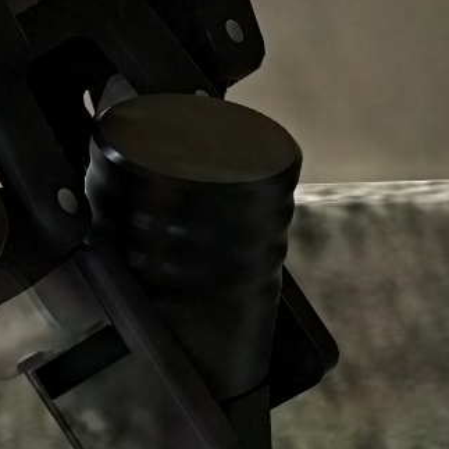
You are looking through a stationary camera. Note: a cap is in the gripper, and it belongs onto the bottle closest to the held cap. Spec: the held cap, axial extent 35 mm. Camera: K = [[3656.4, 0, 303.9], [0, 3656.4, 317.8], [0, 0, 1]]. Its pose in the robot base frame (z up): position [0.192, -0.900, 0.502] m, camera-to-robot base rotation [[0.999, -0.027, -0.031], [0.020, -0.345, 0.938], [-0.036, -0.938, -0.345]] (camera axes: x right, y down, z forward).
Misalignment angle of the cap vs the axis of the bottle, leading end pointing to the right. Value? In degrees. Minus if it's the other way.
-10

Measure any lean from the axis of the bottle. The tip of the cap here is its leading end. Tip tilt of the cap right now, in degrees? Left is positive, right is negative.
+10°

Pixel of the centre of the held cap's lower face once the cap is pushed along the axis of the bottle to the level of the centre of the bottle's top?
(168, 385)

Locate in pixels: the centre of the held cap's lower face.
(166, 350)

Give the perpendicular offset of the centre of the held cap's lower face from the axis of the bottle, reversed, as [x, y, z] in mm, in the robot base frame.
[2.5, 2.1, 0.0]

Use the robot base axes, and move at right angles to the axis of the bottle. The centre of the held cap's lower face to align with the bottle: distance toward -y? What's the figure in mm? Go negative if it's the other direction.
-2.1

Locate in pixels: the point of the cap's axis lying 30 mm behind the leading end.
(193, 170)

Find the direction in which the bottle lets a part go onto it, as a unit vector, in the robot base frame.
[0.00, 0.00, -1.00]

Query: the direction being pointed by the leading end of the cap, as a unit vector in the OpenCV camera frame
[-0.15, 0.87, 0.47]

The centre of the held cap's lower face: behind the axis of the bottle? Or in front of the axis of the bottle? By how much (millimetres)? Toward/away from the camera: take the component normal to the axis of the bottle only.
in front, 2.0 mm

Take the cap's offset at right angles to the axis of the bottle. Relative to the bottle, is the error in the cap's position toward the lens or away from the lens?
Toward the lens

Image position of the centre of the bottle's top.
(186, 380)

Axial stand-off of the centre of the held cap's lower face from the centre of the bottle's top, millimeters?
5.7 mm

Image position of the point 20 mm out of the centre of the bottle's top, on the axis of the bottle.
(179, 254)

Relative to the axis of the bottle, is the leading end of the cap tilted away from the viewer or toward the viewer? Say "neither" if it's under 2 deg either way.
away

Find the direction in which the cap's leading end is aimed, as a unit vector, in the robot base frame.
[-0.19, 0.13, -0.97]

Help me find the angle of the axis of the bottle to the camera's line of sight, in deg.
69 deg
